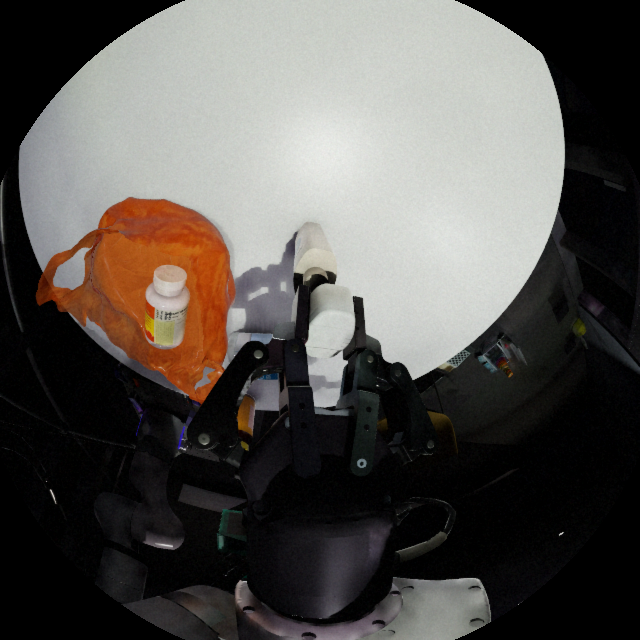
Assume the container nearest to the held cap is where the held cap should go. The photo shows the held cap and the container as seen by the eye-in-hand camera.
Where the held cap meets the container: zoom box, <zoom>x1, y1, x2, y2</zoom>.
<zoom>260, 230, 380, 350</zoom>
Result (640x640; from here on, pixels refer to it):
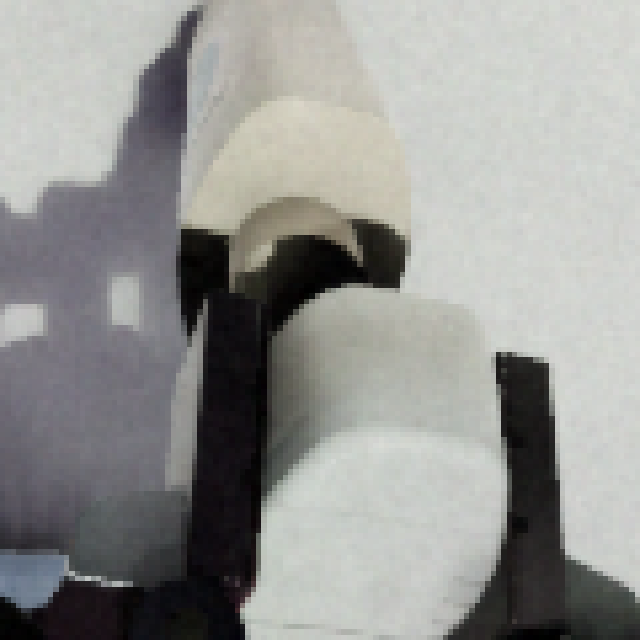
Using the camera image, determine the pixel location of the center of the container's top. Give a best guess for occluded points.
(300, 297)
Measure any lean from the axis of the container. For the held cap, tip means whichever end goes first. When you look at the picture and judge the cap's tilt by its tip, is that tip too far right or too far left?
The tip is too far right.
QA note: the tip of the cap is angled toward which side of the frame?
Right
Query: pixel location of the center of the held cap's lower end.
(355, 430)
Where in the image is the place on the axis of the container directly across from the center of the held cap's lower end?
(311, 364)
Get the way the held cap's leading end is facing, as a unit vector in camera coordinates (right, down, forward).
[-0.02, -0.75, 0.66]
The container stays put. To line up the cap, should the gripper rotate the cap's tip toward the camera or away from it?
Rotate the tip 12° away from the camera.
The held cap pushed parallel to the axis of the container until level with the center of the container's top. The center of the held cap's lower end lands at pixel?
(340, 358)
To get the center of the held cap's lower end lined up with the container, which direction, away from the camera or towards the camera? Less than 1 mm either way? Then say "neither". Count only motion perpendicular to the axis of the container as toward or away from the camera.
Towards
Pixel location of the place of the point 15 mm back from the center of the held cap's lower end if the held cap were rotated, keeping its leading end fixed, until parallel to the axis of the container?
(369, 502)
